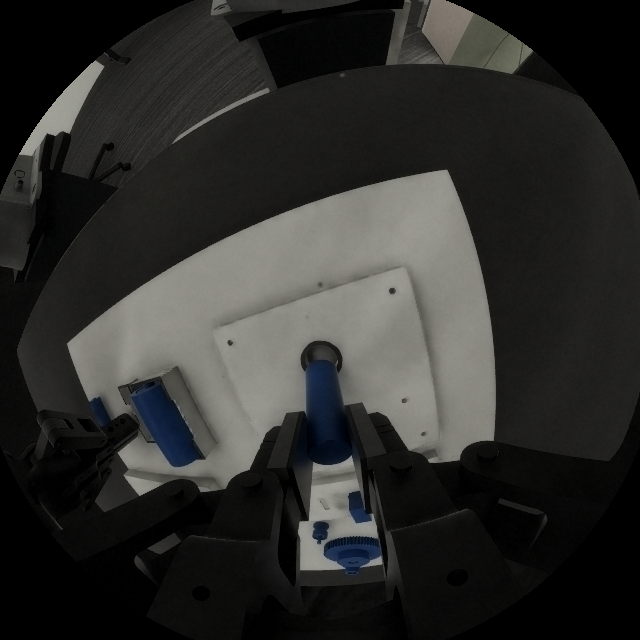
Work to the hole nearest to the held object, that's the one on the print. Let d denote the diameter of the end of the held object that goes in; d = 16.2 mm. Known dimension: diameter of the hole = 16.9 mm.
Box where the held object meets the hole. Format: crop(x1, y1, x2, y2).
crop(230, 310, 390, 470)
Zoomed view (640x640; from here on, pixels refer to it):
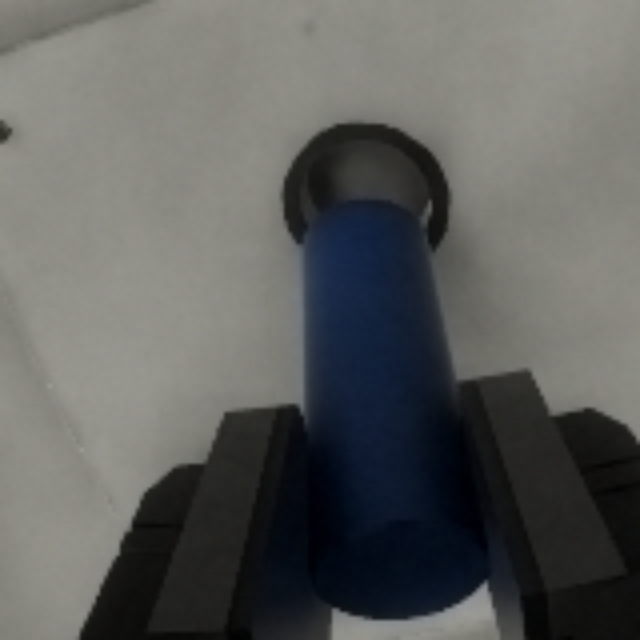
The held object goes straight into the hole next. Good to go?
No. Swing the held object's tail end 11.1 deg to the left and 11.6 deg toward the viewer, pivoting on its leading end. Move the held object 1.3 mm to the left and 4.4 mm toward the viewer. Then guide it straight in.
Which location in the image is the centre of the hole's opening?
(364, 203)
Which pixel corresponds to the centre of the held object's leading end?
(364, 249)
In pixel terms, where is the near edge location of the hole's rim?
(378, 141)
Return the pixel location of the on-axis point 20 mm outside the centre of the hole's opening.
(349, 266)
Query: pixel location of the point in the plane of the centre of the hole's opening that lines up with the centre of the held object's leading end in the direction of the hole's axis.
(367, 236)
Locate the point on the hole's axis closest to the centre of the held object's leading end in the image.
(361, 215)
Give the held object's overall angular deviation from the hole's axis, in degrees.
16.0
